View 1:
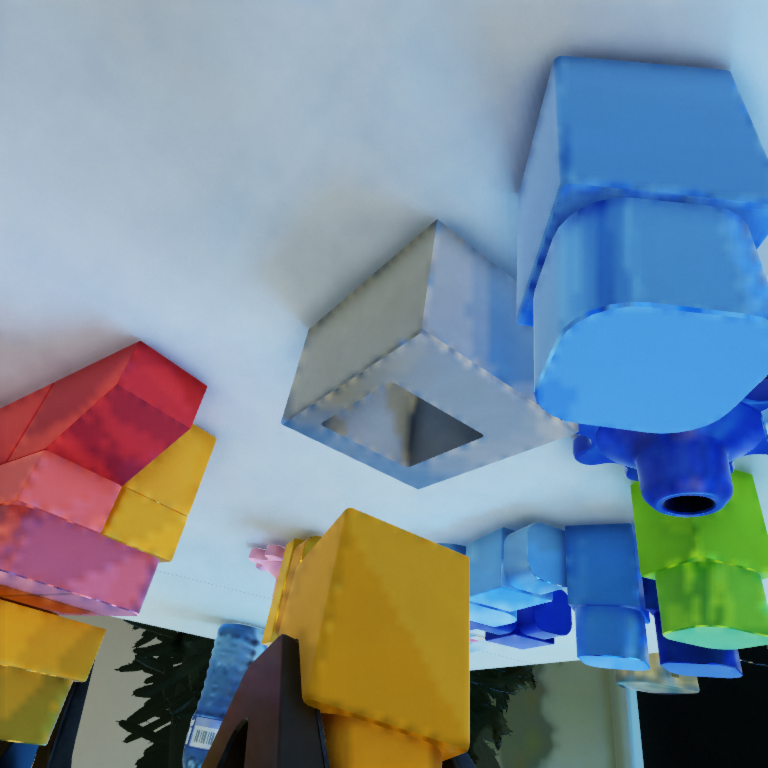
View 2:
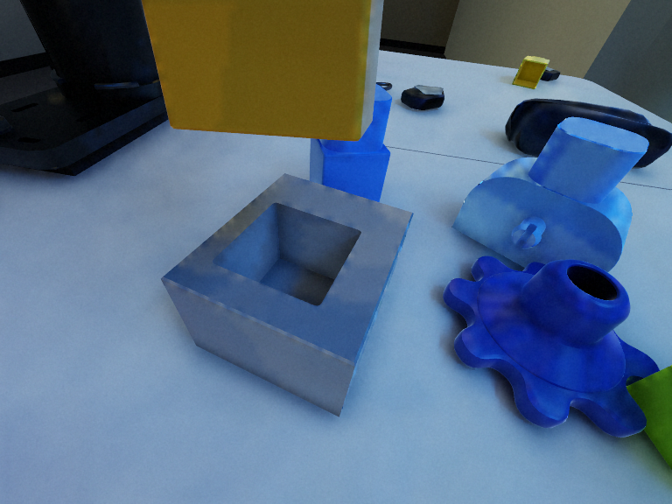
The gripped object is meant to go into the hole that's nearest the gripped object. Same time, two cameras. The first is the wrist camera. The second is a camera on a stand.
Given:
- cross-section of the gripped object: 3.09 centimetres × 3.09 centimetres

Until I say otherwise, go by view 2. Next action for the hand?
Swing the gripped object's tail end 15° closer to the camera, pivoting on its leading end. Turn it 12° clockwise, as seen from its tail end. Shift the gripped object 2 mm farther from the camera. Then push it straight in.
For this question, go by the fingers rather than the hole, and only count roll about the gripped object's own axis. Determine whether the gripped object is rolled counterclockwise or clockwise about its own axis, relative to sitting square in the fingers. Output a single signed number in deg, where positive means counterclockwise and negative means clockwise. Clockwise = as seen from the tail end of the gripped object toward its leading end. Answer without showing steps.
+10
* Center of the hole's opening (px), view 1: (400, 429)
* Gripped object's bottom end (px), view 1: (379, 562)
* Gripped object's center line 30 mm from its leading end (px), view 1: (359, 702)
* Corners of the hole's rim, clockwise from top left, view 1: (319, 424), (390, 381), (485, 435), (407, 467)
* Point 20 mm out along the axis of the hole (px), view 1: (389, 499)
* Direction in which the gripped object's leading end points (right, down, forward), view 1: [0.12, -0.65, 0.75]
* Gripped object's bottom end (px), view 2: (290, 124)
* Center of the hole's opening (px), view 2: (293, 245)
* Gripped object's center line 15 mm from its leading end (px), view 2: (286, 30)
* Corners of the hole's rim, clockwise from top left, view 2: (210, 262), (274, 201), (362, 231), (319, 307)
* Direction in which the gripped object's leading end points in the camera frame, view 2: [-0.04, 0.87, 0.50]
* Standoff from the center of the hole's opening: 35 mm
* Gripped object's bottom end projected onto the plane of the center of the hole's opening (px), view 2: (293, 250)
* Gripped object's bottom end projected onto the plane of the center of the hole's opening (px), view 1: (399, 433)
